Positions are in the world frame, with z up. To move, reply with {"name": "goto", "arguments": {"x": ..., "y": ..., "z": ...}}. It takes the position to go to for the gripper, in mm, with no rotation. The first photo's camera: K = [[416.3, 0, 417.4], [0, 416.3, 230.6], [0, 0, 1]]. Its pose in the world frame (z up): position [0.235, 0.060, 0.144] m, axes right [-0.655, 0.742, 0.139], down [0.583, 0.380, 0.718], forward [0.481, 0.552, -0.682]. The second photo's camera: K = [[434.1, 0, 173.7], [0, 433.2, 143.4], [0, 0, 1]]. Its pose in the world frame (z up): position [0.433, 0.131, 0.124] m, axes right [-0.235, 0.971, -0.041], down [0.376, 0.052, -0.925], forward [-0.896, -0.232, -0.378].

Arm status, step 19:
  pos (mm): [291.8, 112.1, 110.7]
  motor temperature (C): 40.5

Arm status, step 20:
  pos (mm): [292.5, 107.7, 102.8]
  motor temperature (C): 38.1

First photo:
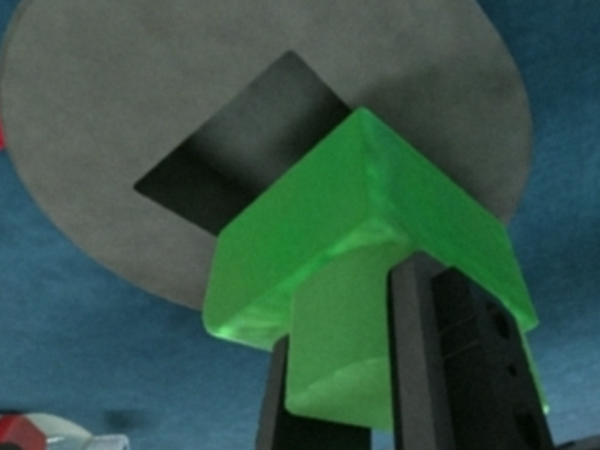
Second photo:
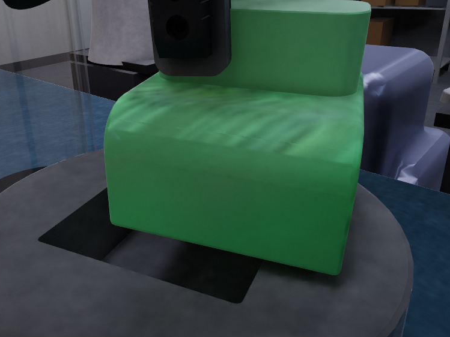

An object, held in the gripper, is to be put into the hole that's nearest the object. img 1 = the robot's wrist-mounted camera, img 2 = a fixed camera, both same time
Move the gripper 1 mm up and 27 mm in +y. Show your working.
Now at [292.5, 107.7, 102.8]
Move by [0.0, 27.0, 1.0]
x: 292.5 + 0.0 = 292.5
y: 107.7 + 27.0 = 134.7
z: 102.8 + 1.0 = 103.8
Final answer: {"name": "goto", "arguments": {"x": 292.5, "y": 134.7, "z": 103.8}}
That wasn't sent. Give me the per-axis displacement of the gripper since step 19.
[0.7, -4.4, -7.9]
